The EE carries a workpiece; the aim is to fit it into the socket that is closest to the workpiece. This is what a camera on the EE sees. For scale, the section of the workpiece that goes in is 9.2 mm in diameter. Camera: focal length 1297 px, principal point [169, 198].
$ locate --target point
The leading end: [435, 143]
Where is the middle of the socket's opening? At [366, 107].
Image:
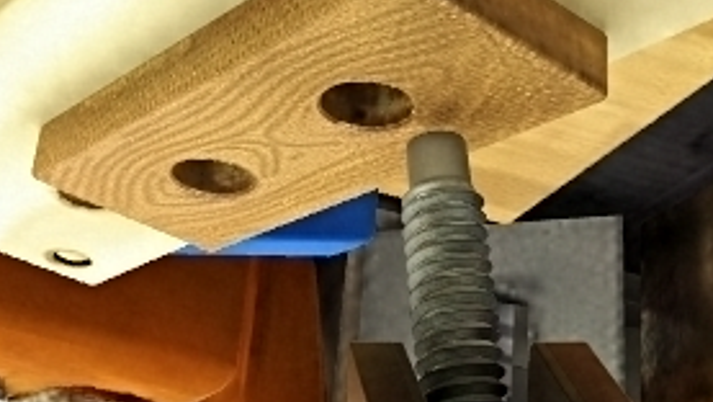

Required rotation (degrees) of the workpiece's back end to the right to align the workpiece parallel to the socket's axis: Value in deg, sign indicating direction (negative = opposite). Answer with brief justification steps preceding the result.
Leading end at [435, 143]
30 mm back along its center line: [457, 345]
If it were straight, that would be at [422, 346]
The difference has a component of 34.4 px to the right
At about 7.88 px/mm, that's 34.4 / 7.88 = 4.4 mm
Its back end leans asin(4.4 / 30) = 8° that way, so its leading end points to the left
Answer: -8
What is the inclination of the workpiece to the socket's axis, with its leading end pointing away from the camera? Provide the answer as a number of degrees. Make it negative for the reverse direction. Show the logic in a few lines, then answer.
If it were straight, the workpiece would be seen about 62° from end-on
It's seen about 61° from end-on
Its back end leans 62 - 61 = 1° nearer to the camera, so its leading end points further from the camera
Answer: 1
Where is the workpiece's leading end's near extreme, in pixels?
[437, 128]
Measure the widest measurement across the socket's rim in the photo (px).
94
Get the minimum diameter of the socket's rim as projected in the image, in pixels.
46
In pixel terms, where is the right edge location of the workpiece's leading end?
[466, 141]
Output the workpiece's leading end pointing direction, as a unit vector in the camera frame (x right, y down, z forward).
[0.00, -0.89, 0.46]
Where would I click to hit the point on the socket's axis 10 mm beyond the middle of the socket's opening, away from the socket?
[360, 170]
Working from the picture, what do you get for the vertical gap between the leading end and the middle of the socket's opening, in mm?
4.4
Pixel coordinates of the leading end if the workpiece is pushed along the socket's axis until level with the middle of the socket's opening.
[437, 115]
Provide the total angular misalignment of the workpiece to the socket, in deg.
9
